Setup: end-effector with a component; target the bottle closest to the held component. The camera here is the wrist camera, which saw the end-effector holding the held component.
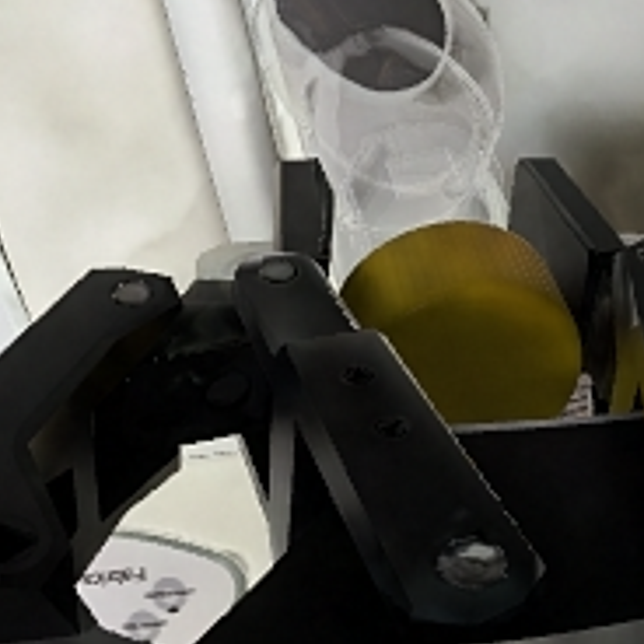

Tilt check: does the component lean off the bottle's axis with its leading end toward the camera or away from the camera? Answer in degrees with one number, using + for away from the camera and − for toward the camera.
2
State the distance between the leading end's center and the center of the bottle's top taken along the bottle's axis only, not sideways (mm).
29.6 mm
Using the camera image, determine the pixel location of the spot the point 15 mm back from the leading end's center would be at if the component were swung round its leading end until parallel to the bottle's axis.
(463, 383)
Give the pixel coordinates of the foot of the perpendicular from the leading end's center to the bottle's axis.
(474, 353)
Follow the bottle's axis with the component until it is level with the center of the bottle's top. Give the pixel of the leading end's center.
(412, 217)
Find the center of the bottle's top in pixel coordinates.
(439, 250)
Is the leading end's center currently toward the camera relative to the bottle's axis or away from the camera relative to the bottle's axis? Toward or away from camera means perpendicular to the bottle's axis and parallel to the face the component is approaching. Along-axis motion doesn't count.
Toward
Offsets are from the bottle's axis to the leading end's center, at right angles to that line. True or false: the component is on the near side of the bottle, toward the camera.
True
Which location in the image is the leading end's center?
(443, 318)
